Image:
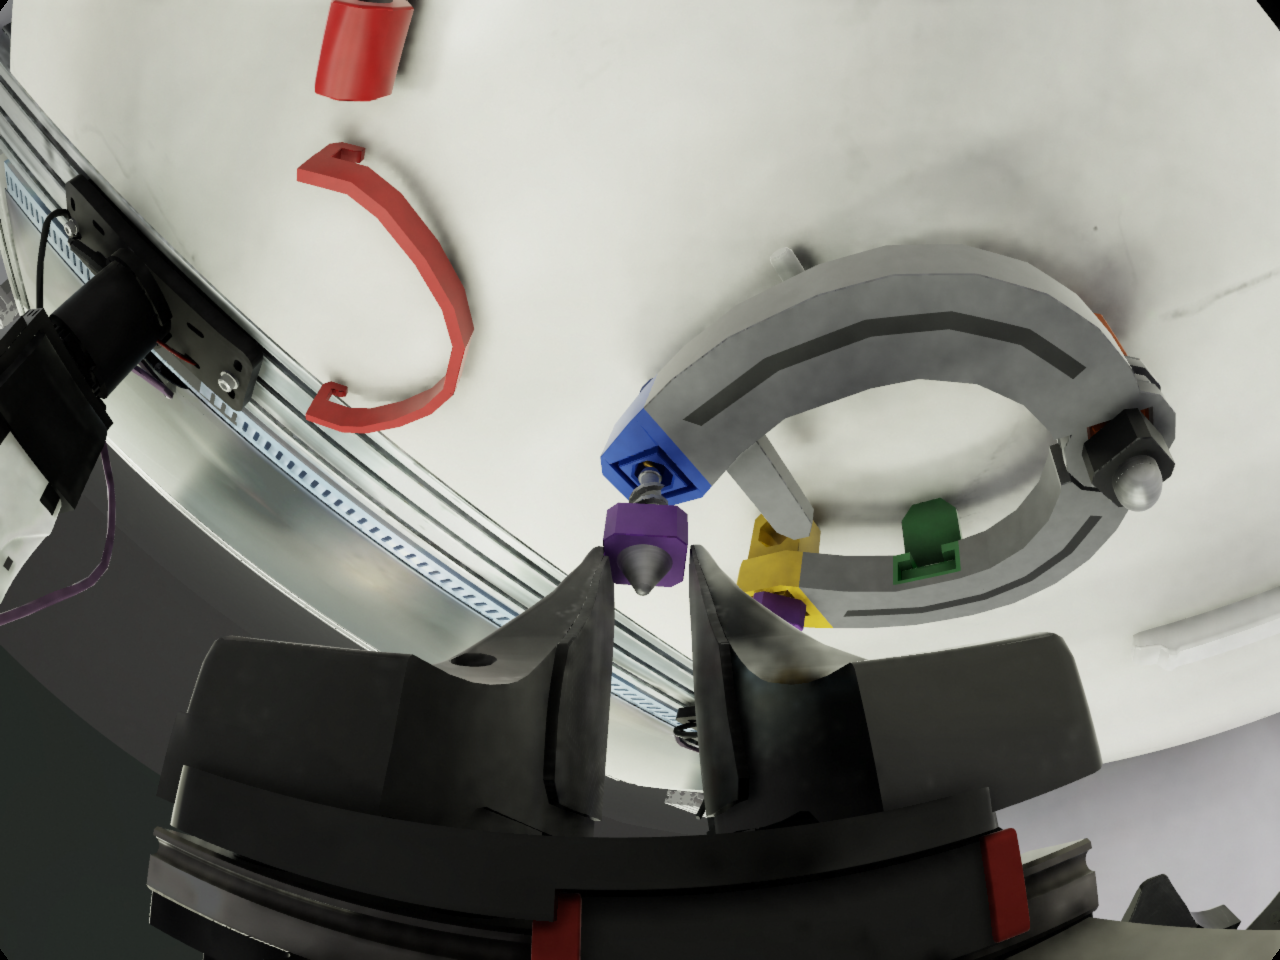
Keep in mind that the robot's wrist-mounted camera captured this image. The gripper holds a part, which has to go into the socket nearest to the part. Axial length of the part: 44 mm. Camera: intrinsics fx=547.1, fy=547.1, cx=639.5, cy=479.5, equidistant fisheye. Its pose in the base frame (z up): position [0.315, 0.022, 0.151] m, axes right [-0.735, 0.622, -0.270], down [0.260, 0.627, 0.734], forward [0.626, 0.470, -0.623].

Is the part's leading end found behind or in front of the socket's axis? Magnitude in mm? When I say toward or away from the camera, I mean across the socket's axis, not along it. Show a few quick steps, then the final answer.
Leading end at (650, 472), socket at (652, 476)
Gap along the axis ≈ 2.0 mm
Pushed straight in, it lands at (652, 467)
Its miss has a component of 8.0 px toward the viewer
Scale that way ≈ 2.1 px/mm
Offset = 8.0 / 2.1 = 3.8 mm
Final answer: In front, 3.8 mm
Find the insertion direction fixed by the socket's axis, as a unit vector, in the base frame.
[0.00, 0.00, -1.00]
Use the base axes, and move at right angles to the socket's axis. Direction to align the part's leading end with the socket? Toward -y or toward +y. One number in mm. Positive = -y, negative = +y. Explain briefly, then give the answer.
Move to the right ≈ 1.1 mm, along [-0.62, 0.79, 0.00]
Move away from the viewer ≈ 3.8 mm, along [0.79, 0.62, 0.00]
y: 1.1 × 0.79 + 3.8 × 0.62 = 3.2 mm
Final answer: -3.2
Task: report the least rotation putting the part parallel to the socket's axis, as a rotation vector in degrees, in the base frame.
[3, 14, 0]
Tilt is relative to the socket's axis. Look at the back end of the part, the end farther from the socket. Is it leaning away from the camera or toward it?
Toward it
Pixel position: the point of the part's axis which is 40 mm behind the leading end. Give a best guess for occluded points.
(643, 580)
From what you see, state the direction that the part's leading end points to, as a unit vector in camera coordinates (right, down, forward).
[0.06, -0.68, 0.73]
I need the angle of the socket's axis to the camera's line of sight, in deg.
51°
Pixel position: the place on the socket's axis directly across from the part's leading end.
(651, 481)
